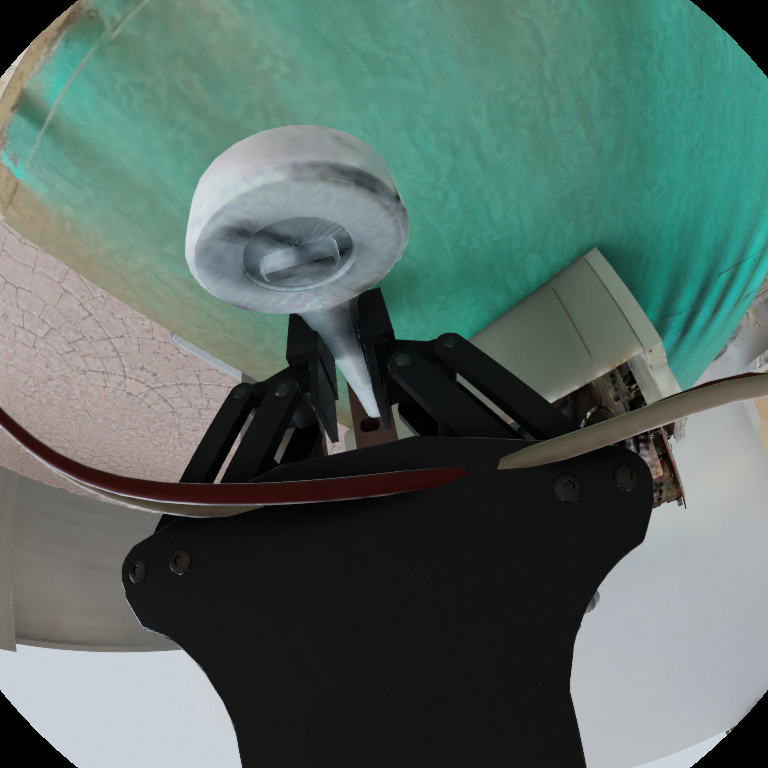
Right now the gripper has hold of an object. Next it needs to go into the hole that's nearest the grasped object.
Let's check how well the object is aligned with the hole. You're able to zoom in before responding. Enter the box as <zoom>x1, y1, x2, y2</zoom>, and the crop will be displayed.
<zoom>320, 380, 420, 480</zoom>
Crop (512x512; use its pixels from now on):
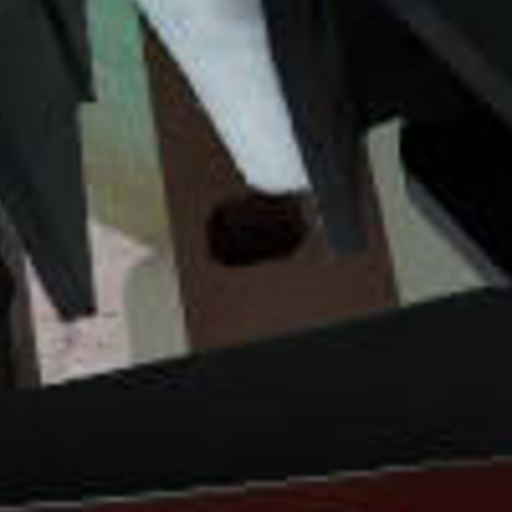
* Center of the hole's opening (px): (254, 228)
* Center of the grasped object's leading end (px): (292, 161)
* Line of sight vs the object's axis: 12 degrees
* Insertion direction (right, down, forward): [0.11, 0.50, 0.86]
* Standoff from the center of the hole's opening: 13.1 mm
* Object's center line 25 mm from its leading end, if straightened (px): (259, 53)
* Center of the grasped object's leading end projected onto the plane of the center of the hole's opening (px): (306, 208)
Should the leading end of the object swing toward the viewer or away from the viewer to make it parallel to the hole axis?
Toward
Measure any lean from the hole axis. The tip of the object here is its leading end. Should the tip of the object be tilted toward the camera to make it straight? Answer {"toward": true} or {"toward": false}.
{"toward": true}
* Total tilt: 14 degrees
